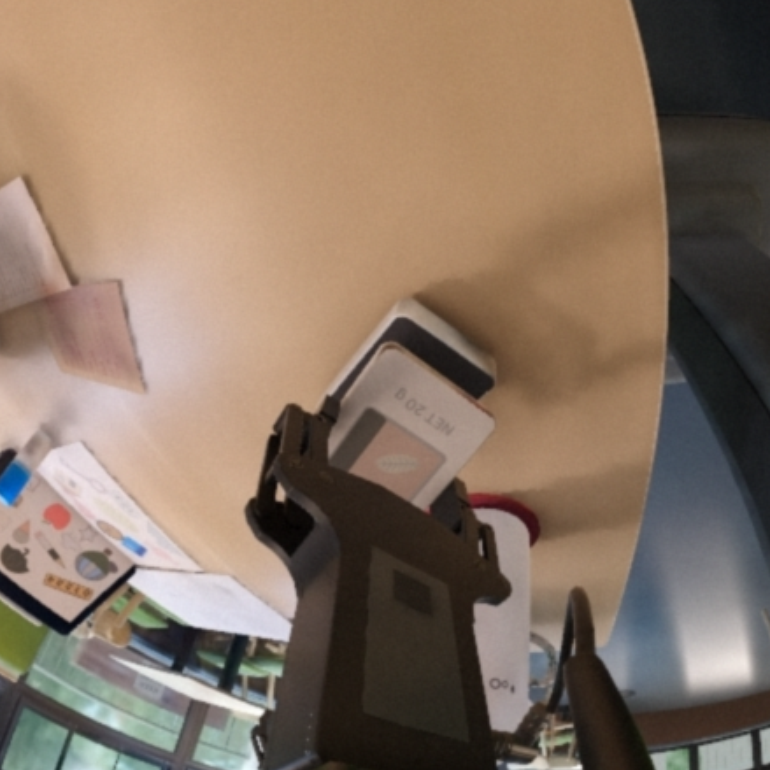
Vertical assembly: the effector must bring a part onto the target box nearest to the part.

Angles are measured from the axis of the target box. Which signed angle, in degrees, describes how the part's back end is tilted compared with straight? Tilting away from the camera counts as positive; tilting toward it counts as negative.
-24°
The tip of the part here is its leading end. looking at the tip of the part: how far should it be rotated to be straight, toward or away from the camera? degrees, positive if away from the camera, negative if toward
-24°
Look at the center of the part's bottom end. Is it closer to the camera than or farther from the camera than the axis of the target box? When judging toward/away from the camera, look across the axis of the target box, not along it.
Farther
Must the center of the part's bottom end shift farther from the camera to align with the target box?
No
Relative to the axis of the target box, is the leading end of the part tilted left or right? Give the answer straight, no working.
Left
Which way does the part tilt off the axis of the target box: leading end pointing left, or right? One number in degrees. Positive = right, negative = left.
-6
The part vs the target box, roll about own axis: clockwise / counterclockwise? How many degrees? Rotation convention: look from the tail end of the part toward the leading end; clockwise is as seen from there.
0 deg
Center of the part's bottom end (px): (386, 452)
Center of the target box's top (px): (396, 403)
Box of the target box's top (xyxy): [307, 309, 502, 472]
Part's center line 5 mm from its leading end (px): (386, 456)
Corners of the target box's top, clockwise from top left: (399, 309), (502, 382), (394, 472), (307, 421)
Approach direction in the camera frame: [0.16, -0.67, 0.73]
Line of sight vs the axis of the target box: 42 deg
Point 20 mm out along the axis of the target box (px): (390, 431)
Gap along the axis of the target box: 28 mm
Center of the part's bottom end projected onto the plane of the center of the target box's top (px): (394, 412)
